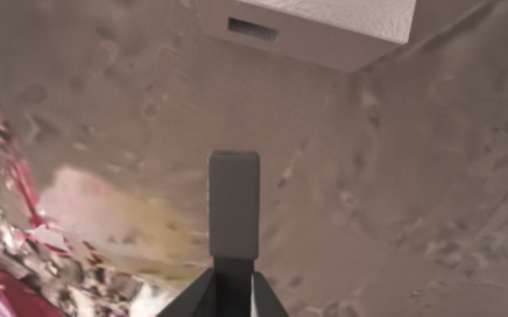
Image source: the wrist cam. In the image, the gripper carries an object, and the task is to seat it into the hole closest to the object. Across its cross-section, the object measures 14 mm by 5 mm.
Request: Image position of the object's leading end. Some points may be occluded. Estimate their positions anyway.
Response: [234, 152]
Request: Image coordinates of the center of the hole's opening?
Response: [253, 30]
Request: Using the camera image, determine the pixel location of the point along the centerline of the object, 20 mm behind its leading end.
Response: [233, 220]
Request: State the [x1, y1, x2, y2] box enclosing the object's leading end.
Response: [207, 149, 260, 155]
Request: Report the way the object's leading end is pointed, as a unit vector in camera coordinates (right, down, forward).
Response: [0.00, -0.99, -0.12]
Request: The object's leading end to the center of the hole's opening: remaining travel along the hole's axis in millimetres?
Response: 34.3 mm
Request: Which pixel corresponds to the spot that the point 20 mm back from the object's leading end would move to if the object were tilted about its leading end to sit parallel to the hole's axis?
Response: [215, 225]
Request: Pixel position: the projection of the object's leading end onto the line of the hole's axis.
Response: [222, 149]
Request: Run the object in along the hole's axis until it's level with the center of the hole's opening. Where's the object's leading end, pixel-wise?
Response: [264, 36]
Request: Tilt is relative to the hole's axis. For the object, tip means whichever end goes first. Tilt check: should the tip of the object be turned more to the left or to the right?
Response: right
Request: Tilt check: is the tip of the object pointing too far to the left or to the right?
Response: left
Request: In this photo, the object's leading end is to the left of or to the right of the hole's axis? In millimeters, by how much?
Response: 3.3 mm right
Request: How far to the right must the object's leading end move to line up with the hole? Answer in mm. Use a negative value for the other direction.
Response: -3.3
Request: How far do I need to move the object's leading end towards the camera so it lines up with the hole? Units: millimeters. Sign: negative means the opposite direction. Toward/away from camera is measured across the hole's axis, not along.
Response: 1.4
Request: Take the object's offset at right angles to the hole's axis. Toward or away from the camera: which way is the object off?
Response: Away from the camera
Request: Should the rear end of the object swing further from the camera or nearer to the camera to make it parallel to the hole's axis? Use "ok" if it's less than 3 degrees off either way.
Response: Nearer
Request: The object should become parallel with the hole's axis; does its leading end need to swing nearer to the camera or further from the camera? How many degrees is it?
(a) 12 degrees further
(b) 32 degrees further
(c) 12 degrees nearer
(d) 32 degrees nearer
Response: a
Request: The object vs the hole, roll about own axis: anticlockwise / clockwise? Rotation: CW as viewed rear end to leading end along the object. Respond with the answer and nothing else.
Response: Anticlockwise
